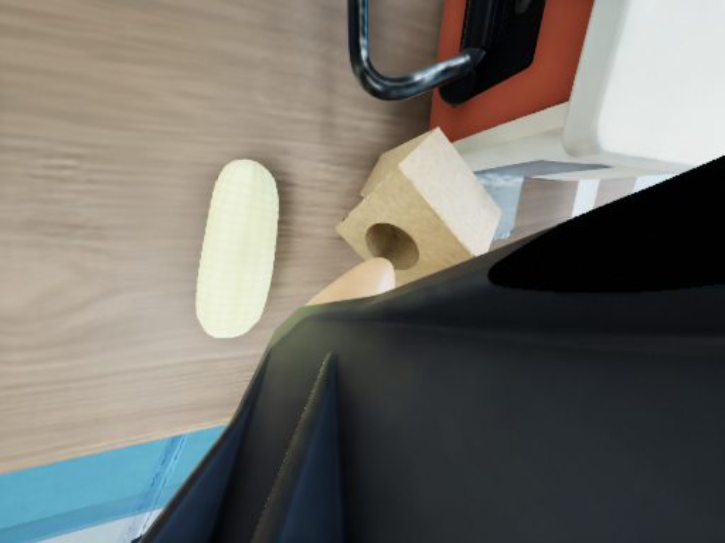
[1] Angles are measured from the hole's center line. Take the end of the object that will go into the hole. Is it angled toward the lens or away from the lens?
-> Toward the lens
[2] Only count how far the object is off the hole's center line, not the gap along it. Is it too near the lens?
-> Yes
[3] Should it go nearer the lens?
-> No
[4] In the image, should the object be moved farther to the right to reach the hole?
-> No
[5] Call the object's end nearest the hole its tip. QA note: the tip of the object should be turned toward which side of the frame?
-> Right
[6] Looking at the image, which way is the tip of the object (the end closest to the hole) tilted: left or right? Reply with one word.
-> left
